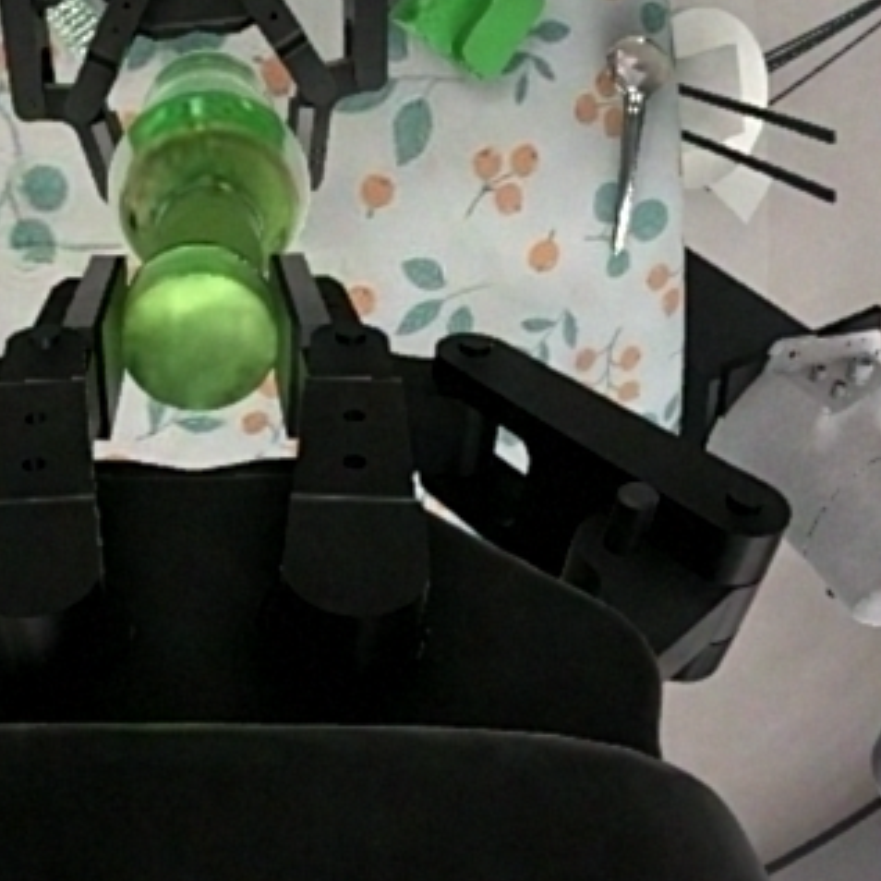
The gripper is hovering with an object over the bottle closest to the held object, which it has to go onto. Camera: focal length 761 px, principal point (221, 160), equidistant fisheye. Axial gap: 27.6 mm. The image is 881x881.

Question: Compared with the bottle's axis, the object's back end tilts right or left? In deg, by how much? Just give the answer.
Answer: Right, 1 deg
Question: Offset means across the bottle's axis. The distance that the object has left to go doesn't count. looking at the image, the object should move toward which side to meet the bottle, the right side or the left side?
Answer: the right side
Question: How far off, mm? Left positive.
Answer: 2 mm
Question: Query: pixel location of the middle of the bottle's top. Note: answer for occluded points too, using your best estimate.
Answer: (210, 259)
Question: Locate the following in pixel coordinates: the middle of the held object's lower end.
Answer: (198, 309)
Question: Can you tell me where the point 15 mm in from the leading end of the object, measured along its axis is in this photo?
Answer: (198, 342)
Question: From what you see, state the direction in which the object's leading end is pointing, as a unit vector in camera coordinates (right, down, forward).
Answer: [-0.03, -0.24, 0.97]
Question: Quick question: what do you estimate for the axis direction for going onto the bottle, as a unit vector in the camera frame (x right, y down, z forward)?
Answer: [-0.01, -0.24, 0.97]
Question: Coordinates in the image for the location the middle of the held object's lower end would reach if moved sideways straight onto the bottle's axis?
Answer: (210, 308)
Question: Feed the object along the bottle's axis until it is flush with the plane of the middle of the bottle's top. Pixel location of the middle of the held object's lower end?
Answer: (200, 260)
